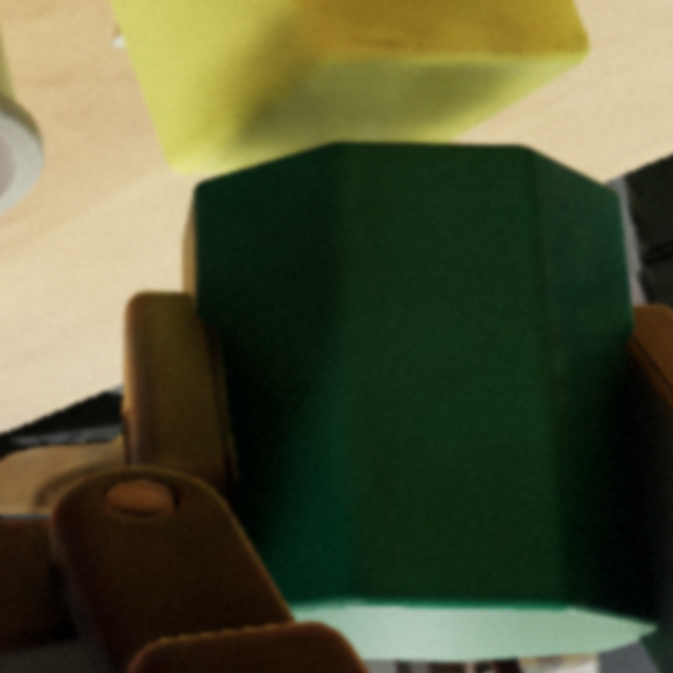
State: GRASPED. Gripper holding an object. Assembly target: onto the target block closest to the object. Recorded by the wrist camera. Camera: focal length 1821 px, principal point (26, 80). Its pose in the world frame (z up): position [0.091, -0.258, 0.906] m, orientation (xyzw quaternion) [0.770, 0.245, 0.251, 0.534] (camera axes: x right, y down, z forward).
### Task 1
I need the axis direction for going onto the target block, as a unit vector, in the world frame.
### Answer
[0.00, 0.00, -1.00]
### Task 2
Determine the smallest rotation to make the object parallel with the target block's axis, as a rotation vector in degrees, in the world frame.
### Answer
[-1, 10, 0]
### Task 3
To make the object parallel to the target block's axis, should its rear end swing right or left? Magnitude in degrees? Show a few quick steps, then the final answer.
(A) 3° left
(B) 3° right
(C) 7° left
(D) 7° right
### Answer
Leading end at (391, 213)
30 mm back along its center line: (410, 545)
If it were straight, that would be at (455, 546)
The difference has a component of 42.8 px left
At about 11.77 px/mm, that's 42.8 / 11.77 = 3.6 mm
Its rear end leans asin(3.6 / 30) = 7° that way, so its leading end points right
Answer: D
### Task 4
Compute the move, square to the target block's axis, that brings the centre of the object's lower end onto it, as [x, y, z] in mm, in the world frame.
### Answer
[0.4, -0.7, 0.0]
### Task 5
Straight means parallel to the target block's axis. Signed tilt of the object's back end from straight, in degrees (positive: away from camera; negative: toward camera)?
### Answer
-7°
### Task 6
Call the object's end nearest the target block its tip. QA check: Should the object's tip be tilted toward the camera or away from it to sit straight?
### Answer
The tip should be tilted 7° toward the camera.
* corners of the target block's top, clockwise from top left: (167, 181), (320, 66), (602, 61), (410, 171)
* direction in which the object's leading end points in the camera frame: [0.02, -0.92, 0.40]
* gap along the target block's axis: 8.8 mm
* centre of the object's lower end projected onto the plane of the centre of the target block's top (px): (373, 122)
